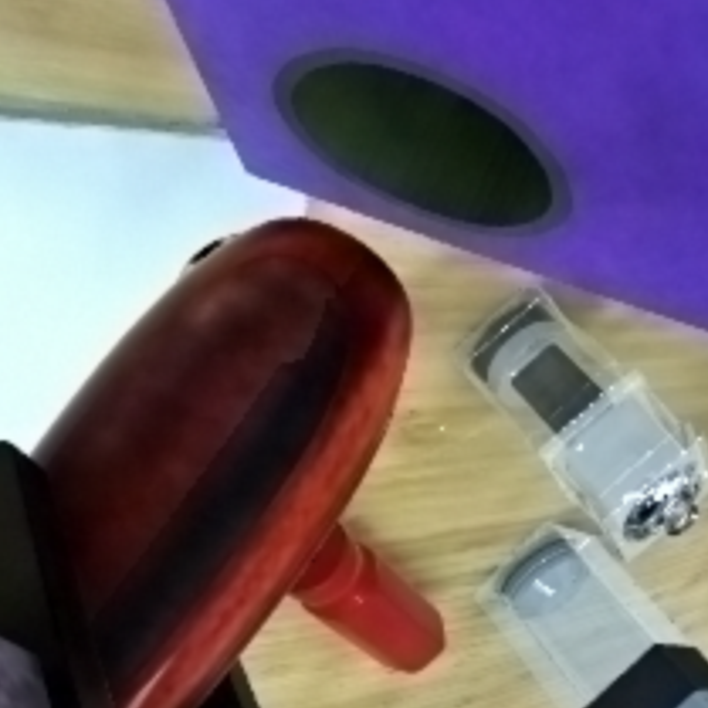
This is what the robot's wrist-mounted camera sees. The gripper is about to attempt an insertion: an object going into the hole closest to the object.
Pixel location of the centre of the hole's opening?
(419, 150)
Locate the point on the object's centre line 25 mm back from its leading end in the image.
(239, 411)
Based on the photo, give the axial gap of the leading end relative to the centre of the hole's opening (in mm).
14.5
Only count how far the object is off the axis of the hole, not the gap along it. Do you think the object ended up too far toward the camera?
No
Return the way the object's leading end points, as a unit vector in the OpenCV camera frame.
[0.53, -0.67, 0.52]
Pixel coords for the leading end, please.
(351, 255)
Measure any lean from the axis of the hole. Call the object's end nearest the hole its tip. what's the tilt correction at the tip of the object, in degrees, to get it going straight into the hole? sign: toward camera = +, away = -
+6°
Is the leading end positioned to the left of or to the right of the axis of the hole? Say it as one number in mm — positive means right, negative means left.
-1.9
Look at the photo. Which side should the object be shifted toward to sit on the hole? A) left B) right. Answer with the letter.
B
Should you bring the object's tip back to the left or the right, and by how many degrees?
The left, 9°
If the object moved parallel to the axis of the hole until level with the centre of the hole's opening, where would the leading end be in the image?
(397, 161)
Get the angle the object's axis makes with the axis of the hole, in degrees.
10
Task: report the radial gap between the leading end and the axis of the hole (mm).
6.4
